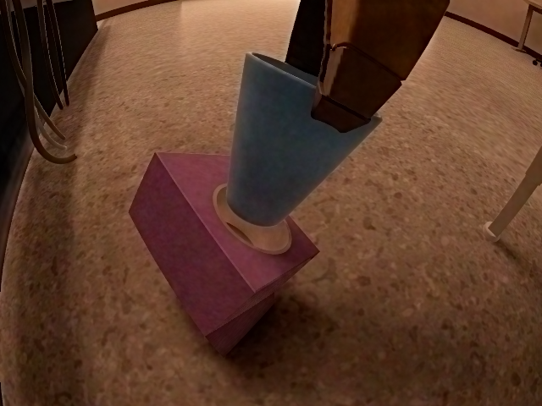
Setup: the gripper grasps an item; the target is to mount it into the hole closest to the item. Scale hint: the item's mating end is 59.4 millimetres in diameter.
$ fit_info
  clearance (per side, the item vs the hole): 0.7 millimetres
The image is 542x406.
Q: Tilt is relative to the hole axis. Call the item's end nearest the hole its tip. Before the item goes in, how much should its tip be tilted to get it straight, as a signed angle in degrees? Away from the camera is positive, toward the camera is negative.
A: -4.6°
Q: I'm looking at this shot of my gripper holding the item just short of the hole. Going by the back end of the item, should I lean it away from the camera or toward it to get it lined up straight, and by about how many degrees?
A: Away from the camera, 4.6°
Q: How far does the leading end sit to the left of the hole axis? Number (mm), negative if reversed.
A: 3.9
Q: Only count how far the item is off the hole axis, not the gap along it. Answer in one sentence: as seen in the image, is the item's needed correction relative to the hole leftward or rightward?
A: Its needed correction is rightward.
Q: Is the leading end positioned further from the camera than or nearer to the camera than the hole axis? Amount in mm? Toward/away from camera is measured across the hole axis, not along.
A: 2.5 mm nearer
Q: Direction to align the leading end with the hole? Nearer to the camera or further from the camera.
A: Further
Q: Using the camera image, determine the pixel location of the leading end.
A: (254, 207)
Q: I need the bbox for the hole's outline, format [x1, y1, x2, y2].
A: [216, 185, 288, 250]
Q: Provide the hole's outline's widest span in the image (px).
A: 86
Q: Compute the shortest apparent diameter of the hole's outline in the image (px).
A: 44
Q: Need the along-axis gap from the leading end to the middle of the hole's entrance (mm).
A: 6.9
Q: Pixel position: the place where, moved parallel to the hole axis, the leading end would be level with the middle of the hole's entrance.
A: (249, 213)
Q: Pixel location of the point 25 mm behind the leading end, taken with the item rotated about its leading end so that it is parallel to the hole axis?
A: (275, 181)
